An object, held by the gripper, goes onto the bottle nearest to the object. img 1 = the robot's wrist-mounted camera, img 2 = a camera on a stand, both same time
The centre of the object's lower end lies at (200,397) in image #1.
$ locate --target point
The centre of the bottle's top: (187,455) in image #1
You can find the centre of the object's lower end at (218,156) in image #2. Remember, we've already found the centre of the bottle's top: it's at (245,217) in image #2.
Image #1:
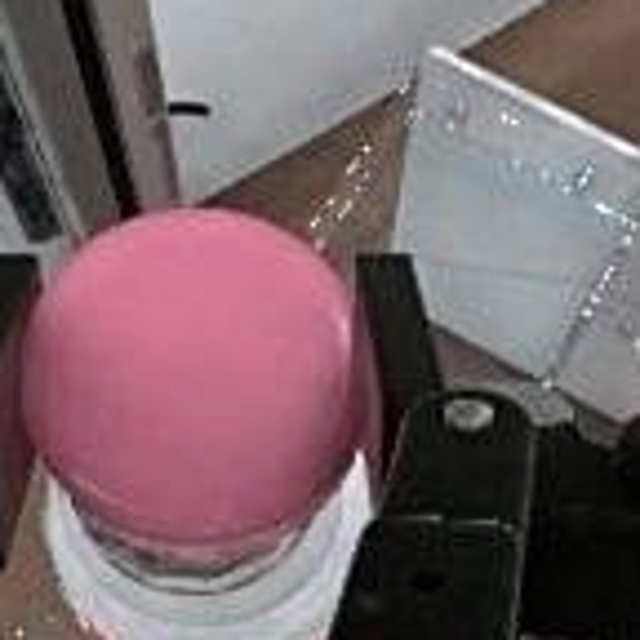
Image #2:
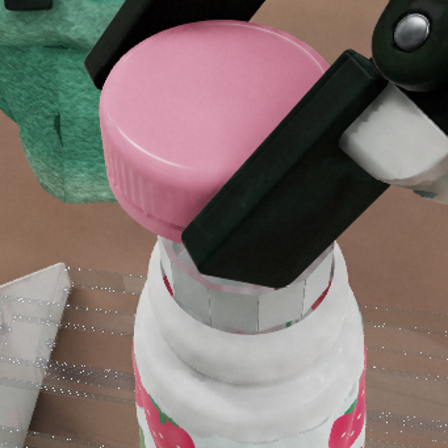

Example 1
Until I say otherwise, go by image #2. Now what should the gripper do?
Swing the object's rear end 2 degrees to the left, pivoting on its lower end. Move the object 4.6 mm to the right. Then push it straight on.
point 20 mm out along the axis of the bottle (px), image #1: (174,421)
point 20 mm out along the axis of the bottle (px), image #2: (245,148)
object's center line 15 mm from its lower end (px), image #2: (219,94)
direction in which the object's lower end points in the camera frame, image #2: [0.09, 0.68, 0.73]
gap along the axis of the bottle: 16.9 mm
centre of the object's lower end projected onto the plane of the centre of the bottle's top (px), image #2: (221,213)
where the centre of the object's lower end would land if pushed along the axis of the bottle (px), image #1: (209,429)
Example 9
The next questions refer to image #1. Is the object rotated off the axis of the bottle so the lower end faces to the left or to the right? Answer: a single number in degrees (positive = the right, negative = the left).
-1
